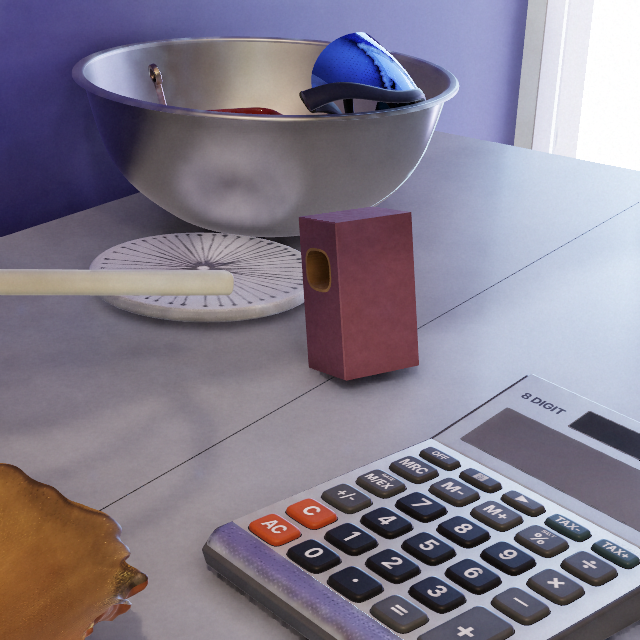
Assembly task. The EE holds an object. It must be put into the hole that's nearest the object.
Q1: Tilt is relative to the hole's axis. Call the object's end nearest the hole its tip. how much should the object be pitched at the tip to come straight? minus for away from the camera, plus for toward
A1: +2°
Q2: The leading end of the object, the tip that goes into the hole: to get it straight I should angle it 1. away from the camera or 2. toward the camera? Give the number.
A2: 2
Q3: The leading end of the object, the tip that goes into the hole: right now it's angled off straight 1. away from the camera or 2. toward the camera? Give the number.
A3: 1
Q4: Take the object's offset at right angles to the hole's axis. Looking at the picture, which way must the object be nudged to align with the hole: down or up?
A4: Down
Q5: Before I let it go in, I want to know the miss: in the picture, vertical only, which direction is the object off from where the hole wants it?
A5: Up
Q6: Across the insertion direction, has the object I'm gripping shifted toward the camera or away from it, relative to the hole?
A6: It has shifted toward the camera.
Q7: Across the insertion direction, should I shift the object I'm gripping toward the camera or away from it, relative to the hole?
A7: I should shift it away from the camera.
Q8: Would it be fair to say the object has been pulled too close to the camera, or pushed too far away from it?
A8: pulled
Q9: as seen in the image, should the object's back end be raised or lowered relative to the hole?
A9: it should be lowered.
